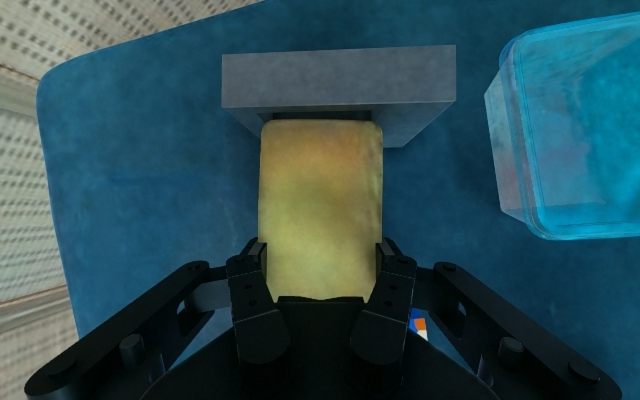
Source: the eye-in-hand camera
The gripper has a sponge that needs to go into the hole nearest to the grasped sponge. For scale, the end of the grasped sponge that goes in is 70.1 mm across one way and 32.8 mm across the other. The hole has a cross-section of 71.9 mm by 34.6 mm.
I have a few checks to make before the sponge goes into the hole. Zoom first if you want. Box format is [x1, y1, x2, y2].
[220, 100, 500, 380]
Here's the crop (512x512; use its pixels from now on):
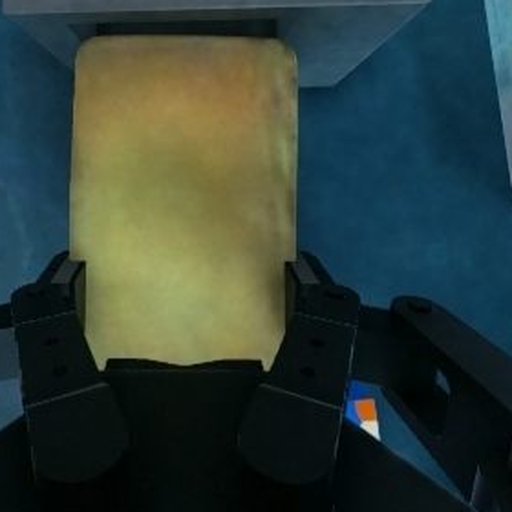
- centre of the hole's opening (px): (181, 40)
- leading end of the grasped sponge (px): (184, 52)
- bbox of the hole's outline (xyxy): [64, 18, 295, 57]
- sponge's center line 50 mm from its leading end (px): (183, 195)
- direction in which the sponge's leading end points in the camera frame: [0.01, -1.00, 0.07]
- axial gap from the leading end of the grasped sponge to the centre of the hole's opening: 4.4 mm
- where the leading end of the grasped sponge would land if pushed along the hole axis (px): (184, 40)

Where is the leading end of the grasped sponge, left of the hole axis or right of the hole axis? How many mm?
right, 1.0 mm

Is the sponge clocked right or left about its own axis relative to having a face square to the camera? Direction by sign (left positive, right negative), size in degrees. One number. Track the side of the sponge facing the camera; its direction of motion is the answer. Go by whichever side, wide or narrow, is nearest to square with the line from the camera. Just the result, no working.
0

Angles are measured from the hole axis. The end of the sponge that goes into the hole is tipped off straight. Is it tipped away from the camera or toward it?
away

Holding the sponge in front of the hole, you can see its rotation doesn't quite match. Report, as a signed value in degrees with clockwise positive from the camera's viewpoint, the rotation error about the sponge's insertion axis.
+4 degrees

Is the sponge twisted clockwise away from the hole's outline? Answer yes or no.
Yes
